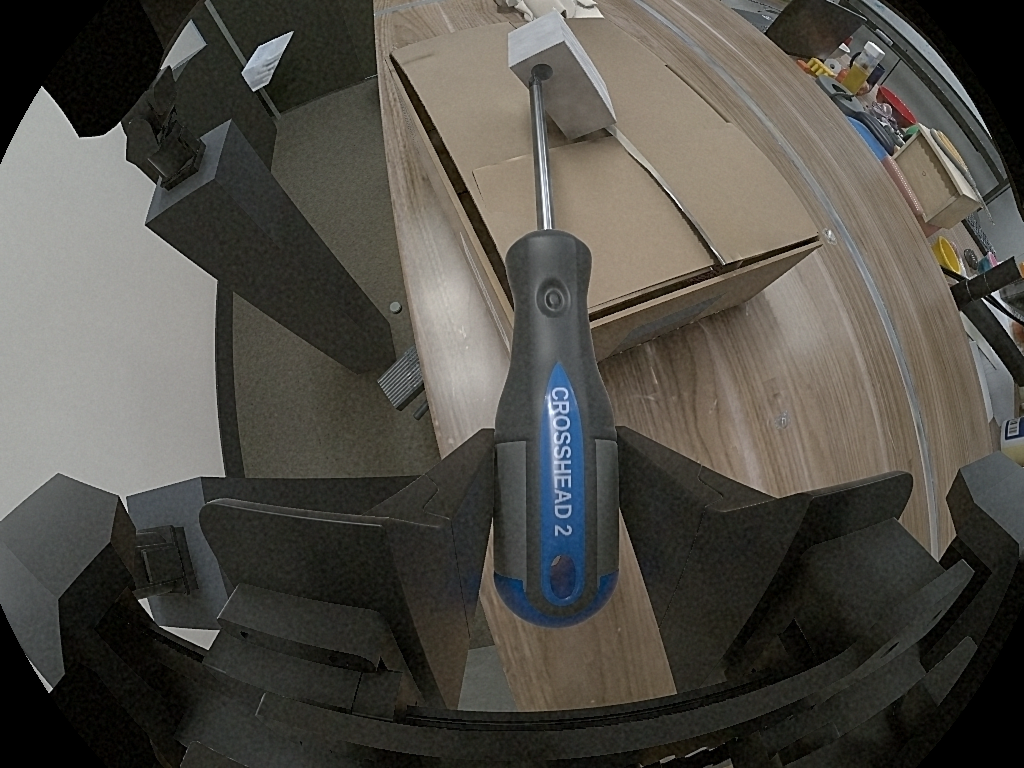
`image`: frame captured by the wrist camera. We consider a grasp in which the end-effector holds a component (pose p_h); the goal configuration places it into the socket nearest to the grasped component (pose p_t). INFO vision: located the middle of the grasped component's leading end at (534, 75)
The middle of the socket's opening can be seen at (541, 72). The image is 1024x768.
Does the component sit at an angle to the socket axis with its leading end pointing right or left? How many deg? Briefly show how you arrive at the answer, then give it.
Leading end at (534, 75)
50 mm back along its center line: (539, 137)
If it were straight, that would be at (540, 137)
The difference has a component of 0.3 px left
At about 2.55 px/mm, that's 0.3 / 2.55 = 0.1 mm
Its back end leans asin(0.1 / 50) = 0° that way
=> 0°

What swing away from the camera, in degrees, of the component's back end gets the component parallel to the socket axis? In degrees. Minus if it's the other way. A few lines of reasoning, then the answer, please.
Leading end at (534, 75)
50 mm back along its center line: (539, 137)
If it were straight, that would be at (540, 137)
The difference has a component of 0.7 px closer to the camera
At about 1.81 px/mm, that's 0.7 / 1.81 = 0.4 mm
Its back end leans asin(0.4 / 50) = 0° that way
=> 0

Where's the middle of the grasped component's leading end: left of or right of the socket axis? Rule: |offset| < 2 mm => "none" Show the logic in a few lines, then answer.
Leading end at (534, 75), socket at (541, 72)
Gap along the axis ≈ 3.0 mm
Pushed straight in, it lands at (534, 72)
Its miss has a component of 7.8 px left
Scale that way ≈ 2.1 px/mm
Offset = 7.8 / 2.1 = 3.7 mm
=> Left
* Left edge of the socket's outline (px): (530, 73)
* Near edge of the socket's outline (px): (541, 63)
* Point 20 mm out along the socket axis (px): (544, 93)
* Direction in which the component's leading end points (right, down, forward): [-0.01, -0.97, 0.23]
